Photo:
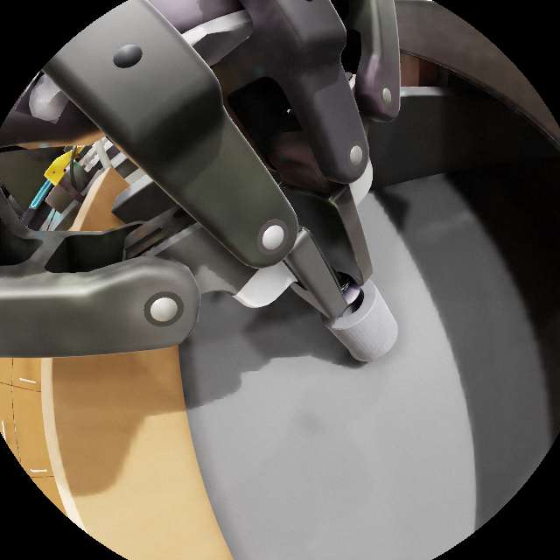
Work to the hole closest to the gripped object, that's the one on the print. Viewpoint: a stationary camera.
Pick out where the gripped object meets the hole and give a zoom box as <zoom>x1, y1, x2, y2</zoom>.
<zoom>310, 250, 410, 350</zoom>
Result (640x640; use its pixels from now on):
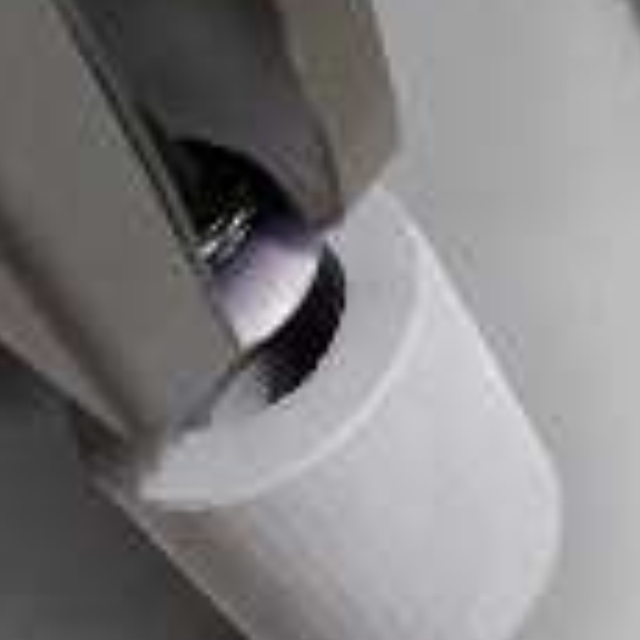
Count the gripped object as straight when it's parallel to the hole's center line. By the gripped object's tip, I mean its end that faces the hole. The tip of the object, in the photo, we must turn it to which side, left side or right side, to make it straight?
left
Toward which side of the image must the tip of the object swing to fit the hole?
Left
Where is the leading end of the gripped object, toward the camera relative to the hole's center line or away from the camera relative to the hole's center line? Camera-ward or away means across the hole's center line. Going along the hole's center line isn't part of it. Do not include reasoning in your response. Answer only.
toward
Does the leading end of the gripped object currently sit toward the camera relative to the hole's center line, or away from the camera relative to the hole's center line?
toward
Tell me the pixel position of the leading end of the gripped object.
[243, 289]
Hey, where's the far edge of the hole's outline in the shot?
[189, 264]
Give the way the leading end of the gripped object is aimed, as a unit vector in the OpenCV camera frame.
[0.69, 0.64, 0.35]
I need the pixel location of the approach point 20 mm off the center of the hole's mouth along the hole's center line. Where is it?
[46, 86]
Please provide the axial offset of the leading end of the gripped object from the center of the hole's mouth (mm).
2 mm
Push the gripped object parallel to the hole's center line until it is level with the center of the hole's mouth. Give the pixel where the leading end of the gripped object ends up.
[263, 316]
